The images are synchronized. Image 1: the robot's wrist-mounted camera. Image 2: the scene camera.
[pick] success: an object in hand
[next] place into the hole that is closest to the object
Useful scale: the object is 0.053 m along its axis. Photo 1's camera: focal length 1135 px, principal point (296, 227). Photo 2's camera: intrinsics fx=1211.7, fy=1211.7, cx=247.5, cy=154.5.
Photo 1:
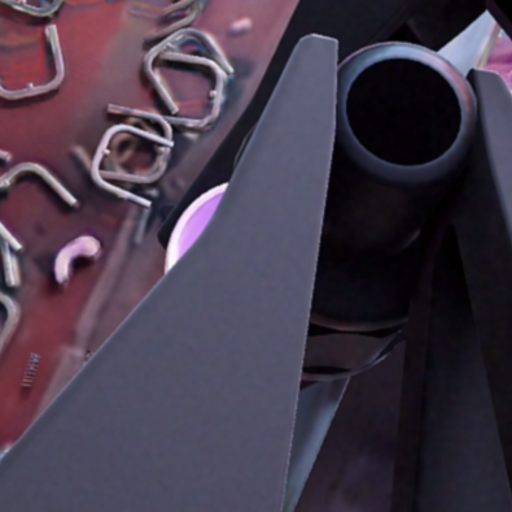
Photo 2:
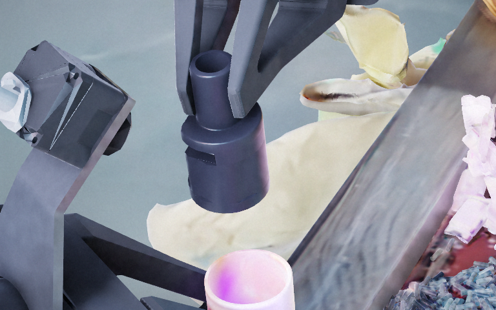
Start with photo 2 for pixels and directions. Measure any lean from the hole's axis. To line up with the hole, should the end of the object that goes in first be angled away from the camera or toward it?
toward

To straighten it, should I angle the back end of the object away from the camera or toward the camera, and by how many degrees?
Away from the camera, 6.2 degrees

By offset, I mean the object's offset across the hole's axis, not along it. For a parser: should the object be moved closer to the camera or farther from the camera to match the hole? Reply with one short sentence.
It should be moved closer to the camera.

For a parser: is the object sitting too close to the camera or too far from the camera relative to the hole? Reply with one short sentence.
It is too far from the camera.

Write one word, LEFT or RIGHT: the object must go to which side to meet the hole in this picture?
RIGHT
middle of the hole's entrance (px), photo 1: (261, 269)
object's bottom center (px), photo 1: (314, 279)
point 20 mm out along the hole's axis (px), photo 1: (274, 244)
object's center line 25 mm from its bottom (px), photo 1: (348, 216)
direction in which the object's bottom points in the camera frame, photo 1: [-0.14, 0.33, 0.94]
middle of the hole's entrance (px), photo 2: (248, 276)
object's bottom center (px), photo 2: (230, 187)
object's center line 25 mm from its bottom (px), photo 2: (221, 130)
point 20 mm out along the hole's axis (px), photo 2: (243, 231)
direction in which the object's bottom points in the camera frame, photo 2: [0.10, 0.75, 0.66]
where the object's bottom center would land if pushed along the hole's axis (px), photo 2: (238, 263)
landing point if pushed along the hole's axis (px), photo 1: (285, 316)

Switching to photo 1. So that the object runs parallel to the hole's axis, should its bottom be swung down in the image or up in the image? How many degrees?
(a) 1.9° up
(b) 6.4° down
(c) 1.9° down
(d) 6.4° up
d

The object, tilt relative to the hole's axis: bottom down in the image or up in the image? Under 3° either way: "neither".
down
